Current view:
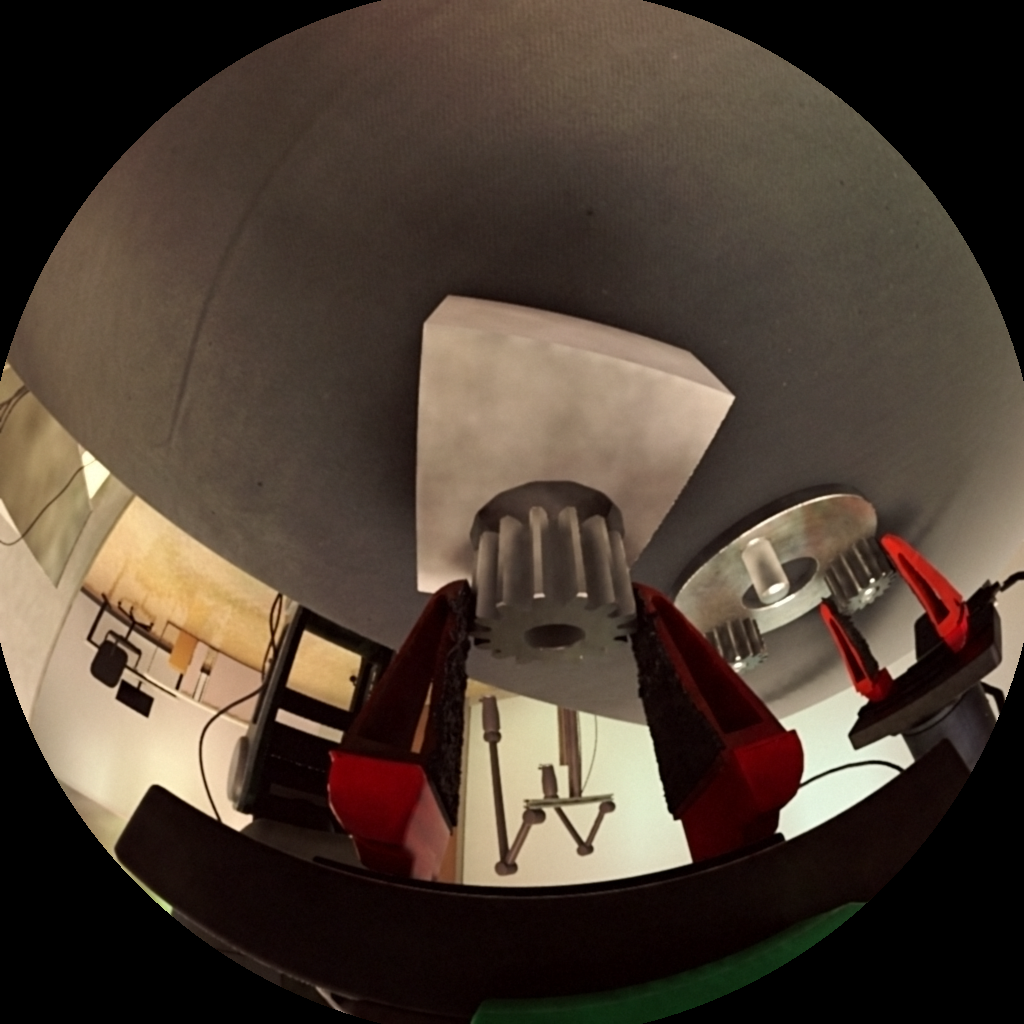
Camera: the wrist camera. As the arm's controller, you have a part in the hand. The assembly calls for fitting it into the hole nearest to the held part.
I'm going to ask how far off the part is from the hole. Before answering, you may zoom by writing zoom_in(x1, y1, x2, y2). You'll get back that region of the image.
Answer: zoom_in(390, 440, 680, 730)
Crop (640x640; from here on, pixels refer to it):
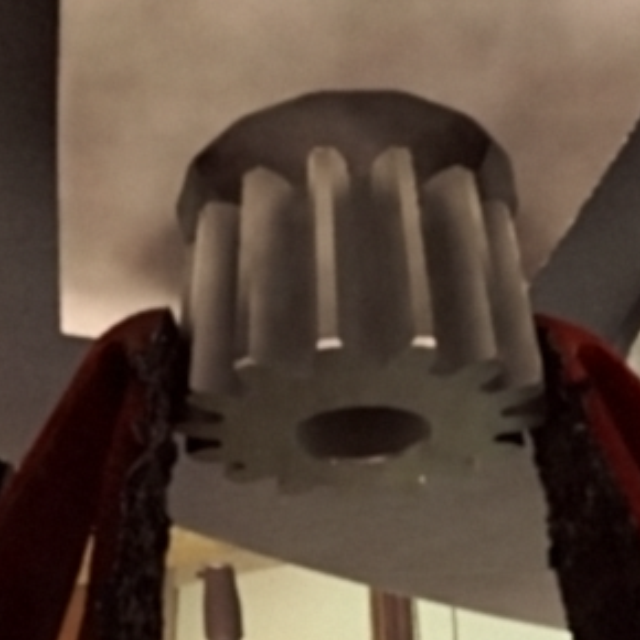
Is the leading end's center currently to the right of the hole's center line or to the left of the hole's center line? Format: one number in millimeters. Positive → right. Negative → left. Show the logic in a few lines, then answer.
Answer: Leading end at (351, 258), hole at (348, 220)
Gap along the axis ≈ 2.6 mm
Pushed straight in, it lands at (350, 242)
Its miss has a component of 0.1 px right
Scale that way ≈ 7.73 px/mm
Offset = 0.1 / 7.73 = 0.0 mm
Answer: 0.0
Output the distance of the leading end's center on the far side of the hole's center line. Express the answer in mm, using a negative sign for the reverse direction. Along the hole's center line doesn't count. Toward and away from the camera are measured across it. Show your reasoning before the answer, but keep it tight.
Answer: Leading end at (351, 258), hole at (348, 220)
Gap along the axis ≈ 2.6 mm
Pushed straight in, it lands at (350, 242)
Its miss has a component of 22.2 px to the far side
Scale that way ≈ 4.93 px/mm
Offset = 22.2 / 4.93 = 4.5 mm
Answer: 4.5
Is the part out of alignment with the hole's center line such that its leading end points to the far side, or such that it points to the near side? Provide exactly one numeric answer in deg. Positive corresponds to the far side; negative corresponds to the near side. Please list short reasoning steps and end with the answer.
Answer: Leading end at (351, 258)
20 mm back along its center line: (359, 396)
If it were straight, that would be at (360, 395)
The difference has a component of 1.6 px to the far side
At about 4.02 px/mm, that's 1.6 / 4.02 = 0.4 mm
Its back end leans asin(0.4 / 20) = 1° that way, so its leading end points to the near side
Answer: -1
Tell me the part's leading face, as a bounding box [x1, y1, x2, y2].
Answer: [189, 143, 511, 342]
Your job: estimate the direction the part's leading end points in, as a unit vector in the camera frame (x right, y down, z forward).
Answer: [0.02, -0.72, 0.69]
